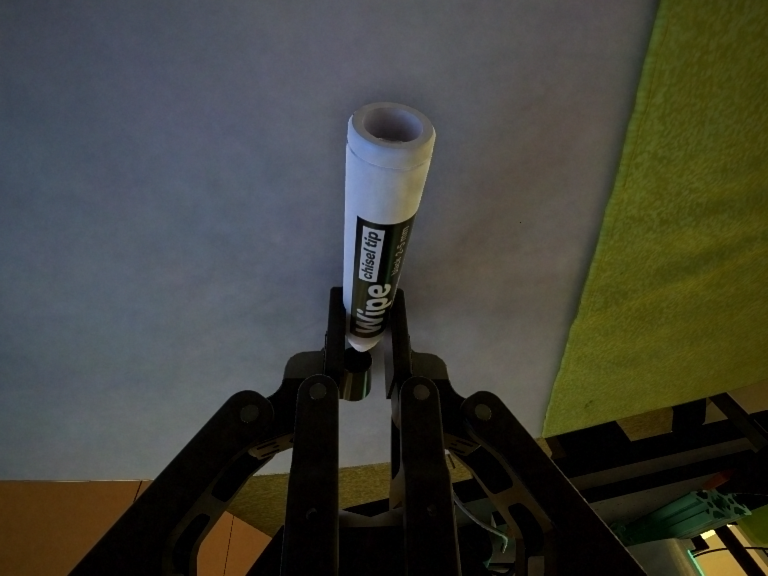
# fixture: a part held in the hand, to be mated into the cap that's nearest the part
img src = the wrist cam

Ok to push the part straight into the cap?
No. Swing the part's tail end 17° farther from the camera, pivoting on its leading end. Shift the part 1.8 mm left. Then push it straight in.

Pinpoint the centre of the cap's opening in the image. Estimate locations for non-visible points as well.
[356, 359]

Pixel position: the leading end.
[361, 343]

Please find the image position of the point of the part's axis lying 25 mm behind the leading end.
[365, 318]

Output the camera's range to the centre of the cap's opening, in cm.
17.0 cm

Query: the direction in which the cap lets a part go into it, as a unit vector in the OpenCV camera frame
[-0.13, 0.77, 0.63]

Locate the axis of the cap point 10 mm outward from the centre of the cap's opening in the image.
[357, 346]

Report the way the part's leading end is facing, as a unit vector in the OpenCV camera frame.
[-0.11, 0.55, 0.83]

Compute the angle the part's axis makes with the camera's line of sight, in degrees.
24

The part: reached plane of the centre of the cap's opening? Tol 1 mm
no

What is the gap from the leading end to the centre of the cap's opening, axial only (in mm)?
12.4

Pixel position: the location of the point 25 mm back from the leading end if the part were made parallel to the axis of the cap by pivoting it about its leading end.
[366, 305]

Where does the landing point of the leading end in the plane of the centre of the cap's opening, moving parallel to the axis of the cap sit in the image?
[359, 360]
